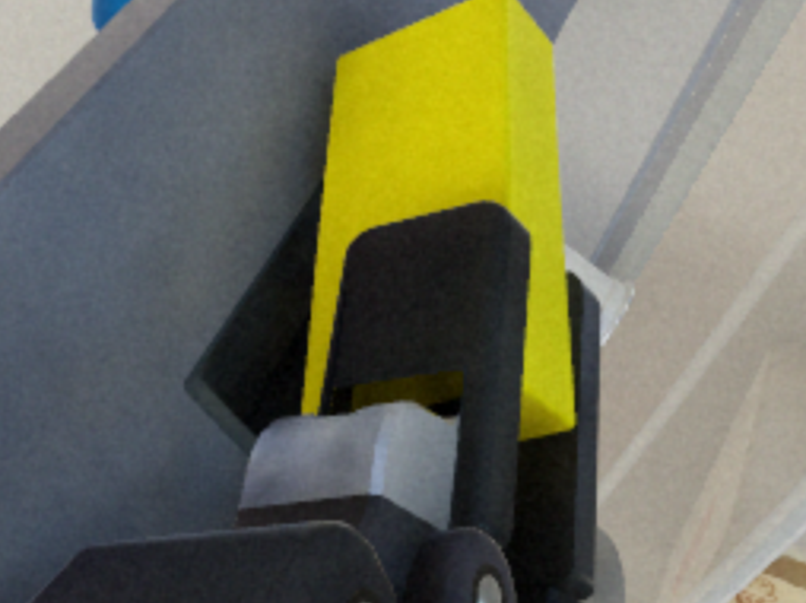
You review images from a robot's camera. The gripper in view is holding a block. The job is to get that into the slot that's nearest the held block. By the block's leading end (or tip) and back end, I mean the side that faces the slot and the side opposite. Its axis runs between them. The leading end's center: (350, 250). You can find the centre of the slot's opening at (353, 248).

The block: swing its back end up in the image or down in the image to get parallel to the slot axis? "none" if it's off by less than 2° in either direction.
Down
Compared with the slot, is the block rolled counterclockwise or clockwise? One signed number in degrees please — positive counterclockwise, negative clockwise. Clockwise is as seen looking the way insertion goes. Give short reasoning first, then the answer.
Across its leading end, its midline runs from (333, 461) to (363, 83)
Matched to the slot, that would run from (282, 417) to (400, 127)
So it's rolled about 19° counterclockwise
=> 19
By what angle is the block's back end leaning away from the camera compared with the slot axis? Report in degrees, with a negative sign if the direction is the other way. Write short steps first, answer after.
If it were straight, the block would be seen about 46° from end-on
It's seen about 58° from end-on
Its back end leans 58 - 46 = 12° away from the camera, so its leading end points toward the camera
=> 12
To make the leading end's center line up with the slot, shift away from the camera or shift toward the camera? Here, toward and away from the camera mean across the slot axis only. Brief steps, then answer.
Leading end at (350, 250), slot at (353, 248)
Gap along the axis ≈ 6.1 mm
Pushed straight in, it lands at (319, 257)
Its miss has a component of 35.5 px toward the camera
Scale that way ≈ 5.05 px/mm
Offset = 35.5 / 5.05 = 7.0 mm
=> Away
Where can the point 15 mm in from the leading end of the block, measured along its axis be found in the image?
(444, 217)
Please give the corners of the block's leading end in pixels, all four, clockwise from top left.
(334, 54), (391, 109), (369, 481), (295, 439)
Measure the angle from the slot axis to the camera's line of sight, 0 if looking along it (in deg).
46
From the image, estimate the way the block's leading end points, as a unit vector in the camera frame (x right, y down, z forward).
[-0.85, 0.32, 0.42]
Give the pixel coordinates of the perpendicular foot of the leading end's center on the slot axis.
(384, 240)
